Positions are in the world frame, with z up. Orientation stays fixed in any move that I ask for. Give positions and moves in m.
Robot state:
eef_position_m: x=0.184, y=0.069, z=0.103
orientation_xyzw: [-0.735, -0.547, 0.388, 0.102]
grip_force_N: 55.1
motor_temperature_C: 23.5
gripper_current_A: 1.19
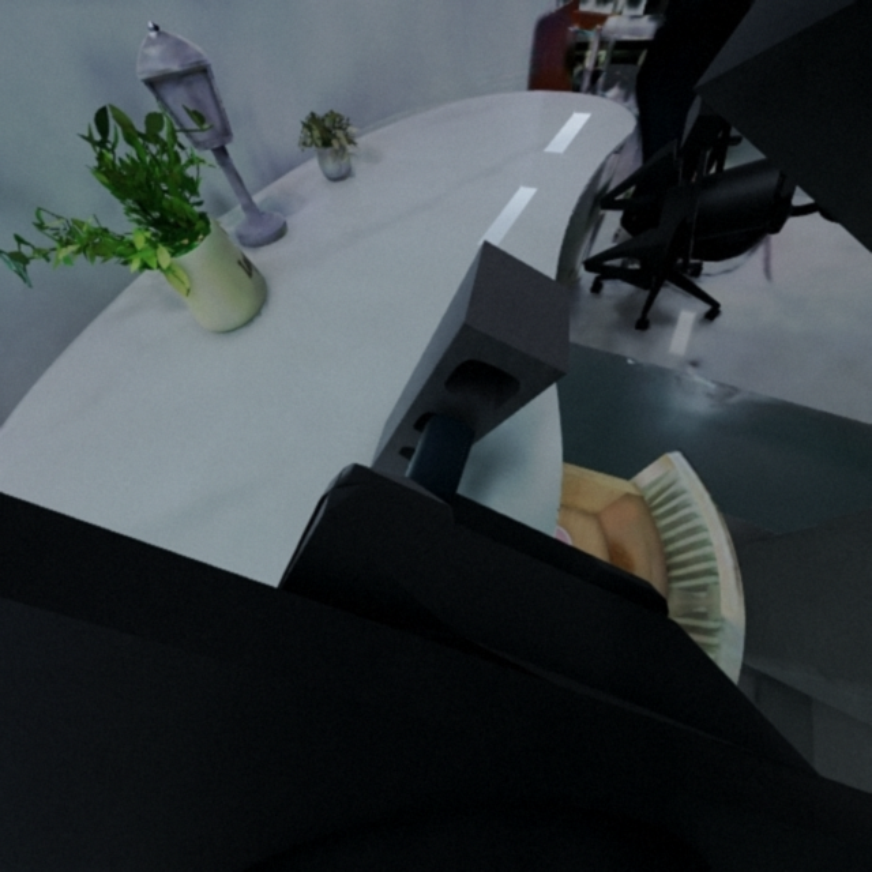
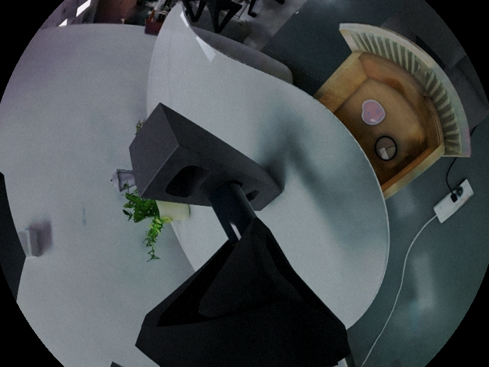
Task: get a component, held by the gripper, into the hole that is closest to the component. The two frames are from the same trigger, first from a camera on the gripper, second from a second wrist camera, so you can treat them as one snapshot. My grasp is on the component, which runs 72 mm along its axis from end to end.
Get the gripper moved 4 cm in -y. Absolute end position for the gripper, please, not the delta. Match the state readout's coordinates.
x=0.184, y=0.029, z=0.103
